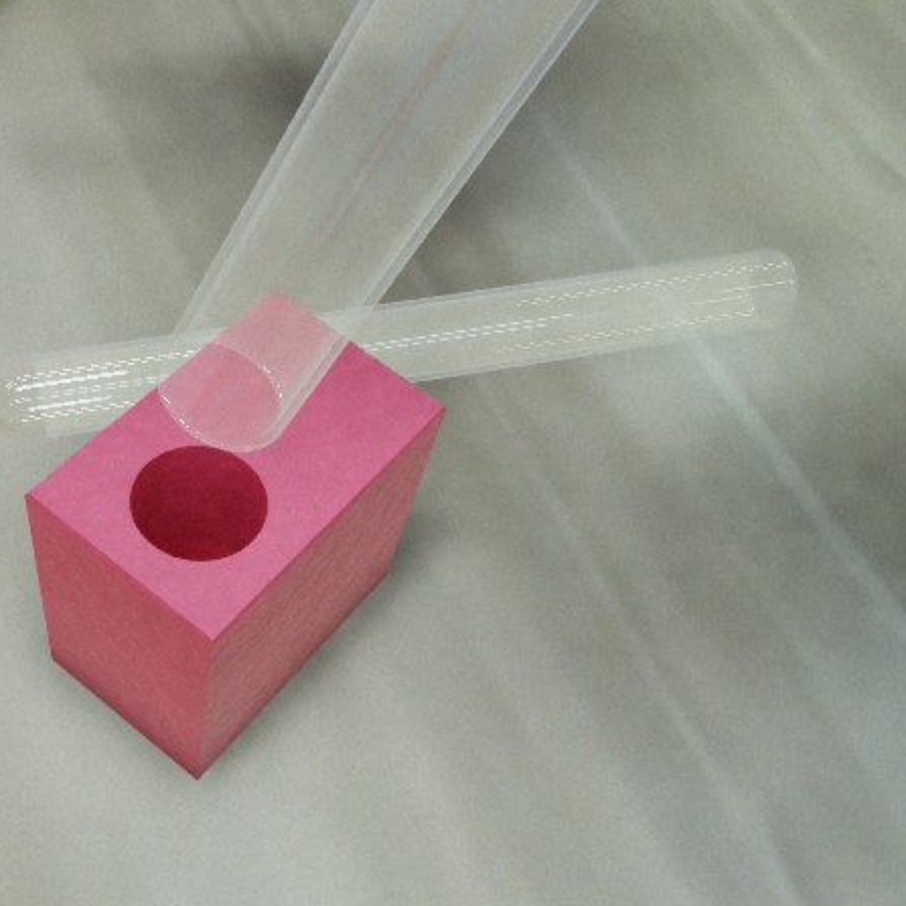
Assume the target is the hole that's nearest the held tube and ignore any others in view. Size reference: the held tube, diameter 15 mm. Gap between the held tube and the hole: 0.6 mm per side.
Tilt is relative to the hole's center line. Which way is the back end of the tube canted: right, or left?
It's canted right.
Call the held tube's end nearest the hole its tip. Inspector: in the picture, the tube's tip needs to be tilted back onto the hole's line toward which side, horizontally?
Right
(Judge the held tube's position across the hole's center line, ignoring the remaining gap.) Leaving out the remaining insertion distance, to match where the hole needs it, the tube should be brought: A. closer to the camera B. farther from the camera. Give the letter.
A
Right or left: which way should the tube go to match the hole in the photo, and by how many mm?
Left, 1.5 mm
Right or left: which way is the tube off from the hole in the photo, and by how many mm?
Right, 1.5 mm
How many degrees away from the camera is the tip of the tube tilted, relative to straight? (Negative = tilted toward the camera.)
-2°
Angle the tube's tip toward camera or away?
away
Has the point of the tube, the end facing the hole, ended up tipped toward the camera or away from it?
Toward the camera
